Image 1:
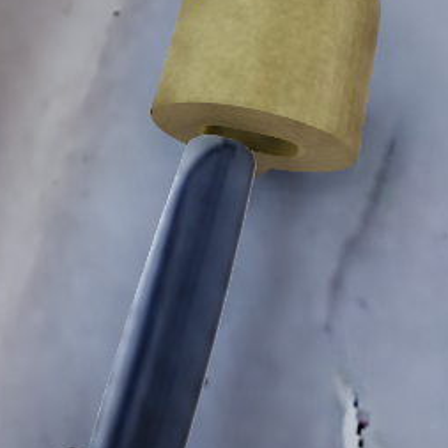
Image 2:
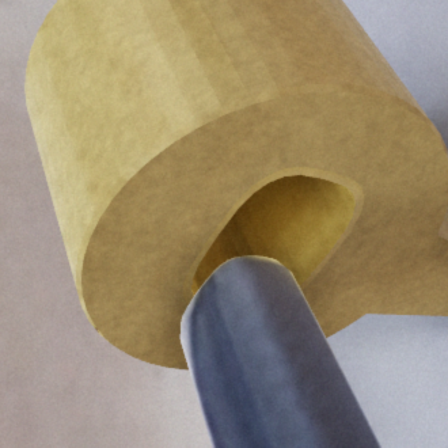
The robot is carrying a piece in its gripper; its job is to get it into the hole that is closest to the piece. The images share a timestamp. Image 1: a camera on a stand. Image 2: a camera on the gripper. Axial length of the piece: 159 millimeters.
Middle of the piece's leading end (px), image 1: (226, 139)
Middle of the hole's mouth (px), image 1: (249, 141)
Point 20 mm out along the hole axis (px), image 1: (224, 253)
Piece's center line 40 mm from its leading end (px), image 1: (156, 381)
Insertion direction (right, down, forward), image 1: [0.25, -0.93, 0.27]
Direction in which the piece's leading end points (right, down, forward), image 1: [0.30, -0.93, 0.23]
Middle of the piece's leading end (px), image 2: (224, 280)
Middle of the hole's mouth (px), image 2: (273, 247)
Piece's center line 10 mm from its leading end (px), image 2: (260, 370)
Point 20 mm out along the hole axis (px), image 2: (358, 426)
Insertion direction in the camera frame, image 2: [-0.30, -0.66, 0.69]
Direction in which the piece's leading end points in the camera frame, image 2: [-0.31, -0.71, 0.64]
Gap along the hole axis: 1.5 mm
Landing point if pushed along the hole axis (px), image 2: (219, 268)
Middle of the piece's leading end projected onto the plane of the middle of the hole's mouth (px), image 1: (228, 131)
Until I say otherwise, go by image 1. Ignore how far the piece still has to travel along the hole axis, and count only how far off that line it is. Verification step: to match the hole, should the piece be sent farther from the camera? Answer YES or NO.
YES
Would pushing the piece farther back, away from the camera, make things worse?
No
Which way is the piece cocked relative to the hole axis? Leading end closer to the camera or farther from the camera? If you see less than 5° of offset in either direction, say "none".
none
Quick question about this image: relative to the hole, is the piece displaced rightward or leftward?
It's displaced leftward.
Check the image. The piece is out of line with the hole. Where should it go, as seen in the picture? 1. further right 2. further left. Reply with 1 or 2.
1
